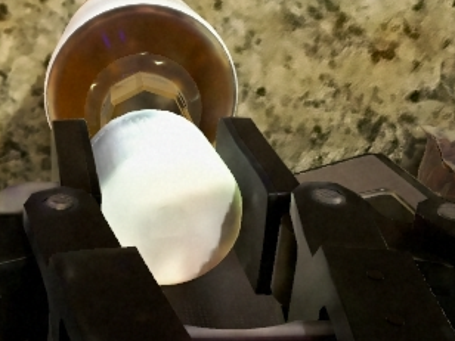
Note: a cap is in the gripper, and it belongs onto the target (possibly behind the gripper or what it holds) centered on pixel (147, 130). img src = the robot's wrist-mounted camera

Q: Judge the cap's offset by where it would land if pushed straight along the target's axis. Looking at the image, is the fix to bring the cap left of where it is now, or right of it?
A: The fix is to bring it right.
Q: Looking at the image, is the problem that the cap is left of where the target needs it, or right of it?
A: It's left of it.
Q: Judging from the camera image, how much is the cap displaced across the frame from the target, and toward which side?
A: 2.1 mm toward the left
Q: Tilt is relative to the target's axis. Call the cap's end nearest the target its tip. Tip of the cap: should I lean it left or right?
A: Right.
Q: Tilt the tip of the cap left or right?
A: Right
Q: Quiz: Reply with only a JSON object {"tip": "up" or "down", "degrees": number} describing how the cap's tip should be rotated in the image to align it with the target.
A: {"tip": "down", "degrees": 7}
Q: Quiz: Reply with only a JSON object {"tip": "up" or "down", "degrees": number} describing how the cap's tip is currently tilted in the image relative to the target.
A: {"tip": "up", "degrees": 7}
